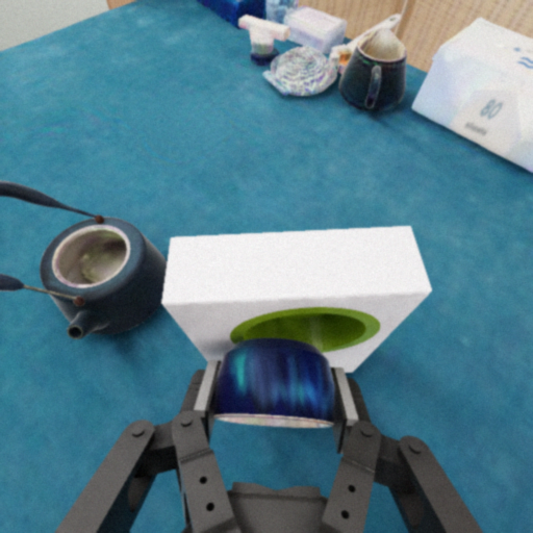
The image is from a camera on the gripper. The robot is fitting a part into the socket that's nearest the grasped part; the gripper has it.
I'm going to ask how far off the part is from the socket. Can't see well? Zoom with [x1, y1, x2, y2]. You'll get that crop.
[120, 203, 450, 533]
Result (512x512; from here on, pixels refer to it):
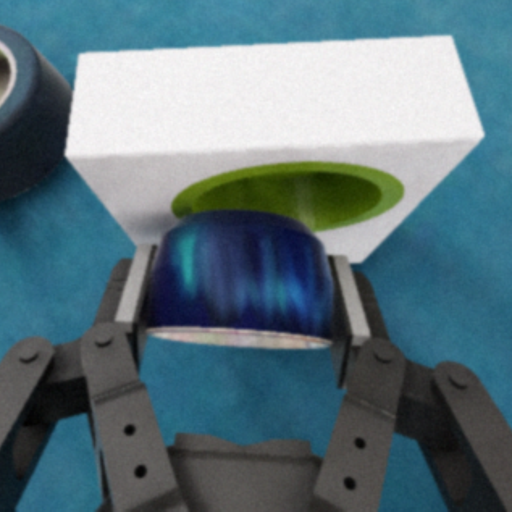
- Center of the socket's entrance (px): [285, 206]
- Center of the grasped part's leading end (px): [243, 228]
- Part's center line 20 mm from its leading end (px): [240, 286]
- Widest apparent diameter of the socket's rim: 191 px
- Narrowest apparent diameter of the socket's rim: 59 px
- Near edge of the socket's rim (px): [287, 171]
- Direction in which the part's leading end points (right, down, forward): [0.06, -0.87, 0.50]
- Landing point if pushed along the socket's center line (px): [242, 219]
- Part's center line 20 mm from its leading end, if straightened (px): [246, 286]
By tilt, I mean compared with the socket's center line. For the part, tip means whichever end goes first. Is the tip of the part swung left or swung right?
It's swung right.
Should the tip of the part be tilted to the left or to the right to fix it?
The tip should be tilted to the left.
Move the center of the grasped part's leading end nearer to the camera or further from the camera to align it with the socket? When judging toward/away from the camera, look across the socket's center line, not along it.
Nearer
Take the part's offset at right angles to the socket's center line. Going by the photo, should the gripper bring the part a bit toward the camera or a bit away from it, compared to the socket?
A bit toward the camera, 12.8 mm.
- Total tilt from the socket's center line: 6°
